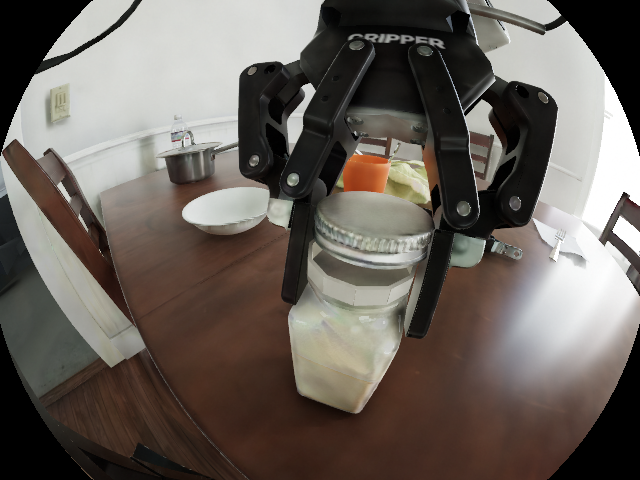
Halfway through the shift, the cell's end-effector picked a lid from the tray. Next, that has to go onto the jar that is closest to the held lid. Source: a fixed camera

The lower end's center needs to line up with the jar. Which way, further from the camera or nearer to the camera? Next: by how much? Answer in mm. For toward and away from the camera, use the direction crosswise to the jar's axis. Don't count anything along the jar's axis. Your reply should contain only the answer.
Nearer, 9.4 mm
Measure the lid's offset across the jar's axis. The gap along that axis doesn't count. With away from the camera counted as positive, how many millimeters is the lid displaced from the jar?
9.4 mm
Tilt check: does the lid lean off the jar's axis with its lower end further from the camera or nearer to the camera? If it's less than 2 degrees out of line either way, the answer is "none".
none
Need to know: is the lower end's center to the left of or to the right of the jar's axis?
Right
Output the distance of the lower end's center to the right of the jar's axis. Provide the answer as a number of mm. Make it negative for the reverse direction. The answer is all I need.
2.1
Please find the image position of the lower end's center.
(372, 234)
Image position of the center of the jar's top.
(363, 251)
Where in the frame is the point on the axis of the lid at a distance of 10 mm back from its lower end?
(376, 209)
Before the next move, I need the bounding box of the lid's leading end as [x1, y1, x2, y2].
[312, 210, 430, 271]
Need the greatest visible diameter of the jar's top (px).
111 px
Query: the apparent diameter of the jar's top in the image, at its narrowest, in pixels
62 px
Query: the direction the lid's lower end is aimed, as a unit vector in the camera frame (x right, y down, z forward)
[-0.04, 0.86, 0.50]
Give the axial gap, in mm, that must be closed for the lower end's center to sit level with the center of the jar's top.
2.1 mm
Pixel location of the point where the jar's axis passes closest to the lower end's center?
(364, 246)
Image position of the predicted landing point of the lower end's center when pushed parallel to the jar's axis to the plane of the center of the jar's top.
(371, 239)
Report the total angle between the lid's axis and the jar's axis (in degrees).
1 degree
